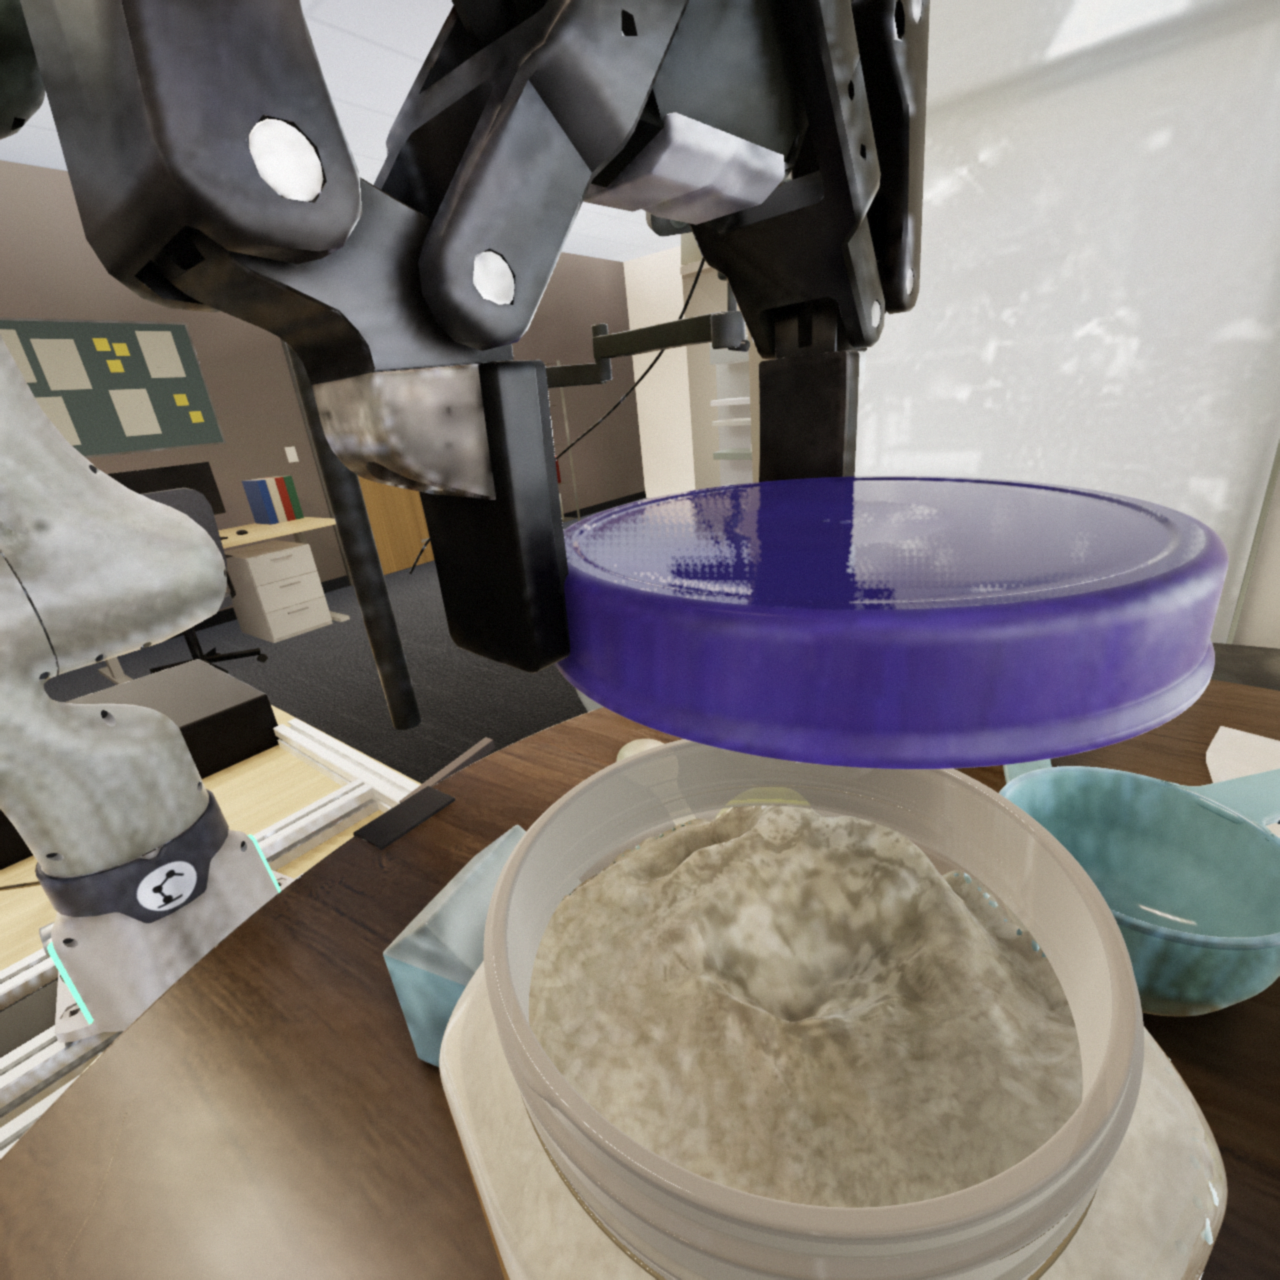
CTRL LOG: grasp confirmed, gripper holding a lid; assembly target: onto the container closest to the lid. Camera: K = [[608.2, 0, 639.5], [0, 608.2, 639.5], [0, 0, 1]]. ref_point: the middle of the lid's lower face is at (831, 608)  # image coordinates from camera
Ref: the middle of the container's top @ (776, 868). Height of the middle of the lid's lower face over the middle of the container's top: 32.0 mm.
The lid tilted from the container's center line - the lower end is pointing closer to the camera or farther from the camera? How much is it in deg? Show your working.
If it were straight, the lid would be seen about 71° from end-on
It's seen about 71° from end-on
Its upper end leans 71 - 71 = 0°
Answer: 0°
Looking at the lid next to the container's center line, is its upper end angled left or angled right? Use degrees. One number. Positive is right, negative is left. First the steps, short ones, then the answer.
Lower end at (831, 608)
10 mm back along its center line: (833, 550)
If it were straight, that would be at (832, 550)
The difference has a component of 0.8 px right
At about 6.47 px/mm, that's 0.8 / 6.47 = 0.1 mm
Its upper end leans asin(0.1 / 10) = 1° that way, so its lower end points left
Answer: 1
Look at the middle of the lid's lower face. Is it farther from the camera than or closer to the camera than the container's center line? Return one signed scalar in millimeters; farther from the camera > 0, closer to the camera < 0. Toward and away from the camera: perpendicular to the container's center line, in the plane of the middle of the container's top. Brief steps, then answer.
Lower end at (831, 608), container at (776, 868)
Gap along the axis ≈ 32.0 mm
Pushed straight on, it lands at (827, 770)
Its miss has a component of 101.3 px farther from the camera
Scale that way ≈ 3.73 px/mm
Offset = 101.3 / 3.73 = 27.2 mm
Answer: 27.2
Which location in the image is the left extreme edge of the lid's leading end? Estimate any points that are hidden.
(567, 607)
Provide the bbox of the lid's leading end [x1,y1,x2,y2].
[549, 541, 1208, 771]
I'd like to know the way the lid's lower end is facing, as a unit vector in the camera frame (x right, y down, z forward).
[0.08, 0.92, 0.37]
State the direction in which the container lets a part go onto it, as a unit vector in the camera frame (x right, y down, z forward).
[0.09, 0.93, 0.36]
